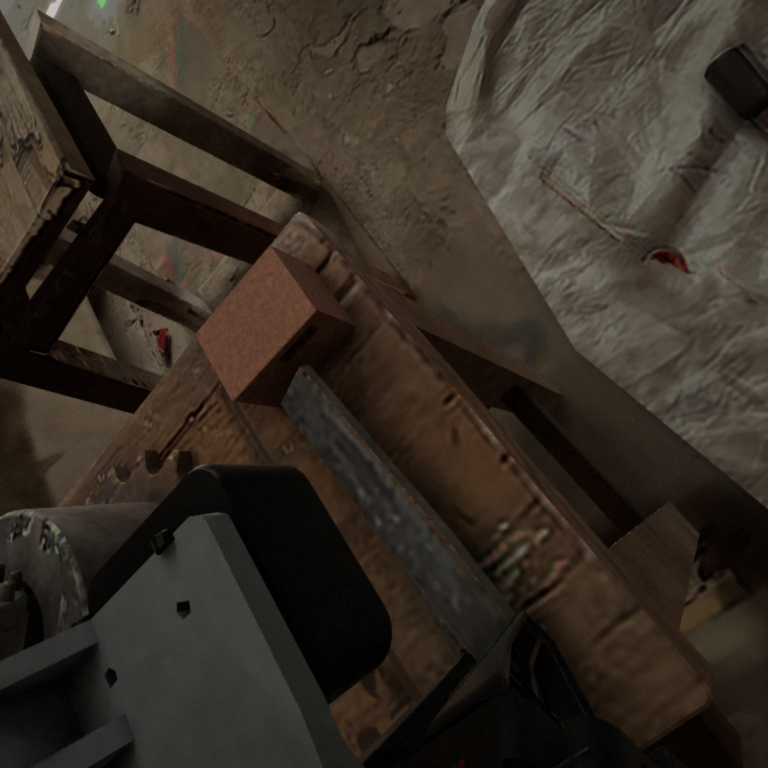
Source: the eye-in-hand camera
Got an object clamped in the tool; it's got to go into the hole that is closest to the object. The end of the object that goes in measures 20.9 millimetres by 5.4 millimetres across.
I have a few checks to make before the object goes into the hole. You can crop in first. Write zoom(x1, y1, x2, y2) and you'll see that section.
zoom(180, 290, 440, 550)
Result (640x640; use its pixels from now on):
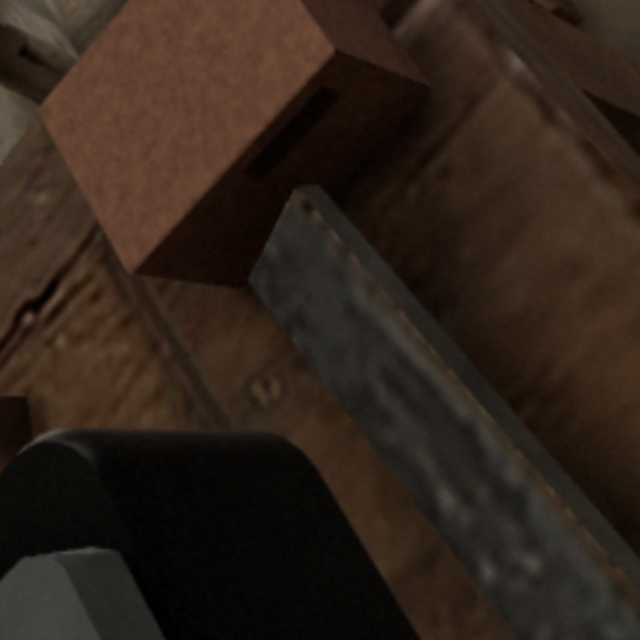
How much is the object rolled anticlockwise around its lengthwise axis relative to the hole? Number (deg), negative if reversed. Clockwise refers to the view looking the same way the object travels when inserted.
14
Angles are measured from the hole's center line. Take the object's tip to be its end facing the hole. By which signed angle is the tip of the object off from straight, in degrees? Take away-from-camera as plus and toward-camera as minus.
-2°
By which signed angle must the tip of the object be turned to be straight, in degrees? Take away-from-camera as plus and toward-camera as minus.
+2°
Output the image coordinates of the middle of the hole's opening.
[292, 134]
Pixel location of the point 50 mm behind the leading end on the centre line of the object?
[464, 460]
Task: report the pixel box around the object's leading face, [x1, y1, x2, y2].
[246, 184, 317, 270]
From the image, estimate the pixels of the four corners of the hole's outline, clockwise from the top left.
[322, 85], [344, 93], [263, 179], [240, 174]
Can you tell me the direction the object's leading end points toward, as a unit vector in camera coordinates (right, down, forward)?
[-0.61, -0.69, 0.38]
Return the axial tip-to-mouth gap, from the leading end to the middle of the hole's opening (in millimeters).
14 mm
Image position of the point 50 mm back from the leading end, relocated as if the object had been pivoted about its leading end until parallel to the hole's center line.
[436, 476]
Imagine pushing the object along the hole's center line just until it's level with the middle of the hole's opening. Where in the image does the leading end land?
[240, 165]
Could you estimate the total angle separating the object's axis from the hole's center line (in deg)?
6°
